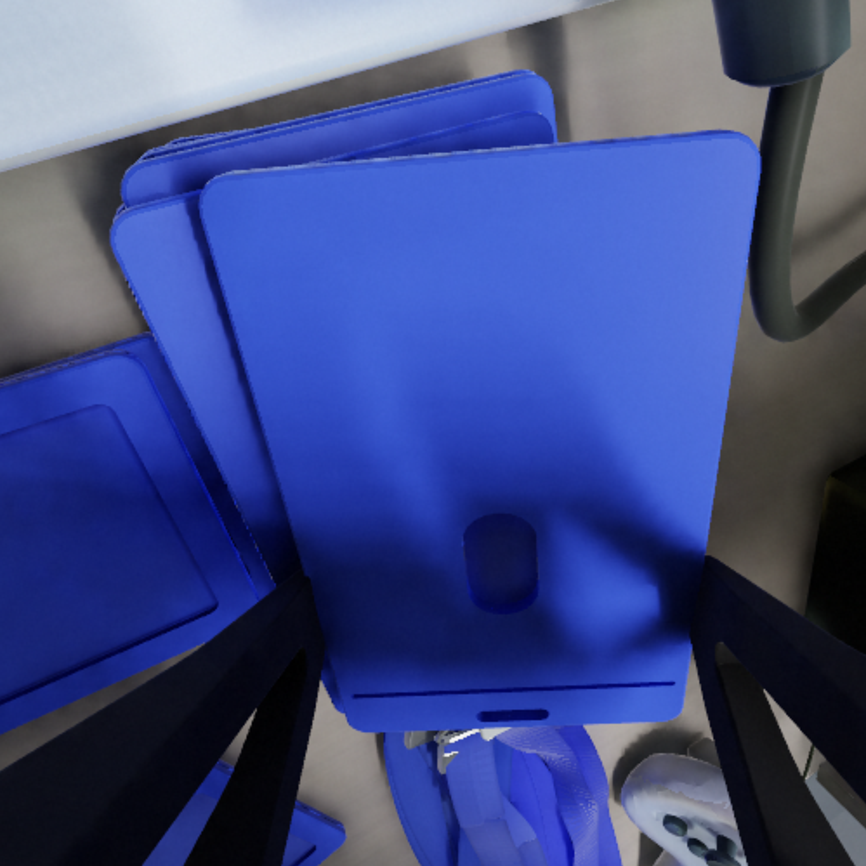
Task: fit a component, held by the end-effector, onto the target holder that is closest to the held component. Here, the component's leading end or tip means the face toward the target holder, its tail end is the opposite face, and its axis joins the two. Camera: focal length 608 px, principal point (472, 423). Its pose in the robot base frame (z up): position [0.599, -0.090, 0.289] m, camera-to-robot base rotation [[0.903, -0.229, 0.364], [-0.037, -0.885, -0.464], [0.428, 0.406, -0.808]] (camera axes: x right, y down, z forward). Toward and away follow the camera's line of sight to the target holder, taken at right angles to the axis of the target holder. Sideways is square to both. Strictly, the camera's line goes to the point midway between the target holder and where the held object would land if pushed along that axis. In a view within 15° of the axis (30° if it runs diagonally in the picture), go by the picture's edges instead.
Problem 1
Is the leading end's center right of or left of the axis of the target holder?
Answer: right
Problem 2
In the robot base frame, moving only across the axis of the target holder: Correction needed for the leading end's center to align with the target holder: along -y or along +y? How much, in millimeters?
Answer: -y, 0.3 mm
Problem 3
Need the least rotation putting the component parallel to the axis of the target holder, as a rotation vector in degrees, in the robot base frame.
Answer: [-2, 26, 0]
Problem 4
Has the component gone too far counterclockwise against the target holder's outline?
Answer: No
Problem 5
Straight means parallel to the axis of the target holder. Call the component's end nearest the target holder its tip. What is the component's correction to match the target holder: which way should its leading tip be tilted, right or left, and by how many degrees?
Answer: Left, 23.4 degrees
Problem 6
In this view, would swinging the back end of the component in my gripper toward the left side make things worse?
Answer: Yes
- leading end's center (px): (497, 503)
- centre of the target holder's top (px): (429, 462)
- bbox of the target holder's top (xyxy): [90, 102, 600, 724]
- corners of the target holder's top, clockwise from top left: (90, 217), (553, 102), (600, 585), (340, 724)
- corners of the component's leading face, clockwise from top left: (201, 173), (754, 125), (676, 703), (353, 716)
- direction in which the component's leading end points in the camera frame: [0.01, -0.50, 0.87]
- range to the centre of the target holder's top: 11.7 cm
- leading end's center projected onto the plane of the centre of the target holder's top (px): (453, 454)
